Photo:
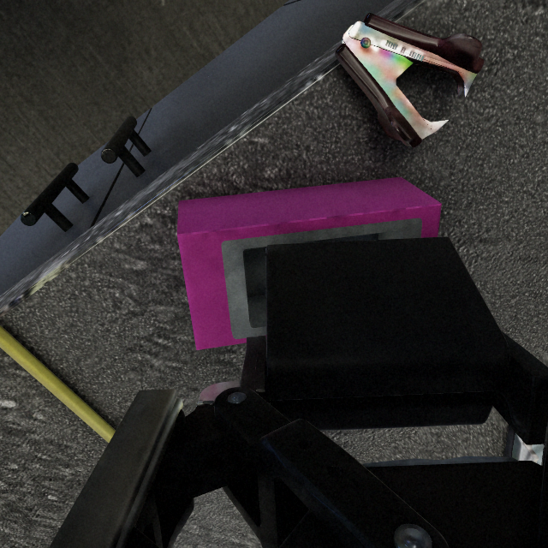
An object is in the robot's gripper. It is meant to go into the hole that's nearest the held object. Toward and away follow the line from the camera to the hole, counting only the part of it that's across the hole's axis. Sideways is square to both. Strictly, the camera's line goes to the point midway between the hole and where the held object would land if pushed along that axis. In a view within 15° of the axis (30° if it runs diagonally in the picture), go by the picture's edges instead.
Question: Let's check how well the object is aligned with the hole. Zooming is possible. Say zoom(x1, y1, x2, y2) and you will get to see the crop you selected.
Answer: zoom(200, 160, 530, 490)
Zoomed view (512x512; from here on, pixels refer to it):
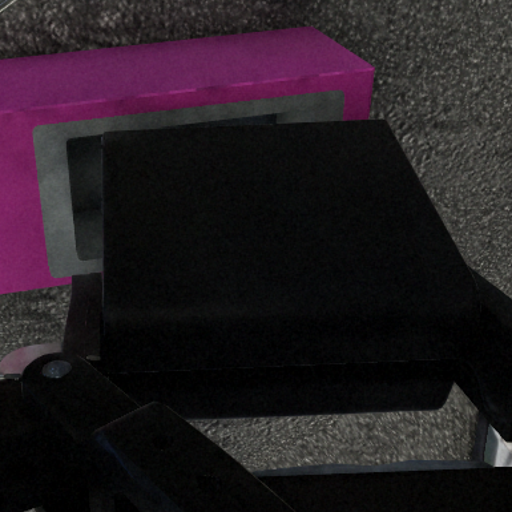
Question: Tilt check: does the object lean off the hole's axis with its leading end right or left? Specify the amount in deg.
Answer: 12.8° right
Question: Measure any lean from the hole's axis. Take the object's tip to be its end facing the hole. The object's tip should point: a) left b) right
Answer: a
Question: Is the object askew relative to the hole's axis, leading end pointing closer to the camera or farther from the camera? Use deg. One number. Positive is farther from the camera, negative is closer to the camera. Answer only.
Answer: -5.6
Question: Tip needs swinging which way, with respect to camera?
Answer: Away from the camera.
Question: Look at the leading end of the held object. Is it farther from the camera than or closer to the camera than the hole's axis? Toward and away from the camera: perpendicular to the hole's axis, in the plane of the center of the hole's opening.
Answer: closer
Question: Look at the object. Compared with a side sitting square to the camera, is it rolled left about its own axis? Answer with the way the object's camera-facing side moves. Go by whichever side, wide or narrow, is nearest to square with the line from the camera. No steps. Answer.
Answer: no
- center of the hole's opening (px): (193, 186)
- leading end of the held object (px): (239, 186)
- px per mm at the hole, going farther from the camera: 2.9
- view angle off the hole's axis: 32.2°
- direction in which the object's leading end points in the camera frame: [-0.02, -0.62, 0.78]
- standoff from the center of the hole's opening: 19.0 mm
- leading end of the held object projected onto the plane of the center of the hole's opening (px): (218, 155)
